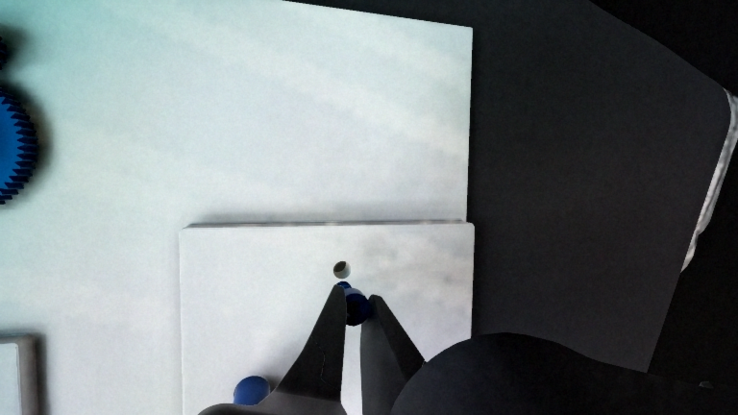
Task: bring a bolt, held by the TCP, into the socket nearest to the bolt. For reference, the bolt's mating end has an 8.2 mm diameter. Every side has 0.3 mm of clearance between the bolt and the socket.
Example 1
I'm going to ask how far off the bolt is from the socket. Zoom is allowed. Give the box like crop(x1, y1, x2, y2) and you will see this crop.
crop(280, 230, 380, 330)
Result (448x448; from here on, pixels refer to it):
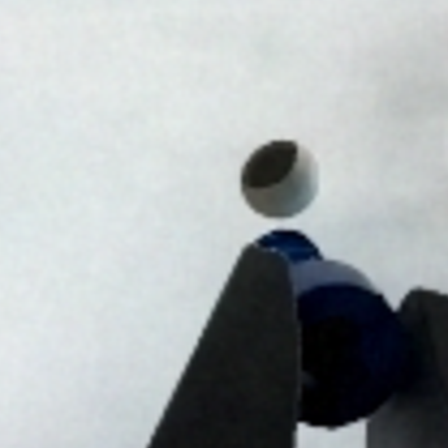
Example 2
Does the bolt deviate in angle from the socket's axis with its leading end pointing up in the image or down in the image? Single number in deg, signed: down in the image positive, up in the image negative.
2
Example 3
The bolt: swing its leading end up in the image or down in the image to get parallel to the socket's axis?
Up
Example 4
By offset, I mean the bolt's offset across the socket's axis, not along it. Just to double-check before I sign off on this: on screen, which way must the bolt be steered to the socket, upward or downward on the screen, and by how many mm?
Upward, 4.7 mm
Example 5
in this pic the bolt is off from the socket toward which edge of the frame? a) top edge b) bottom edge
b
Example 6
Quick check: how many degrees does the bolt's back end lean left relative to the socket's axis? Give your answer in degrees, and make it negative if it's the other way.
1
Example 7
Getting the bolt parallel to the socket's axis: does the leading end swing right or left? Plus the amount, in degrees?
1° left
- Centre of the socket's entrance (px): [281, 179]
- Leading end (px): [280, 266]
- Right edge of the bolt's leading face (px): [320, 263]
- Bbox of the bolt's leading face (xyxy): [240, 227, 320, 305]
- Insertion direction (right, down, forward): [-0.25, -0.07, 0.96]
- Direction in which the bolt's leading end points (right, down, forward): [-0.23, -0.04, 0.97]
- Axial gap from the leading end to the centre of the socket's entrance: 17.1 mm
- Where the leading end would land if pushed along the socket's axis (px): [253, 222]
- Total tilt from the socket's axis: 2°
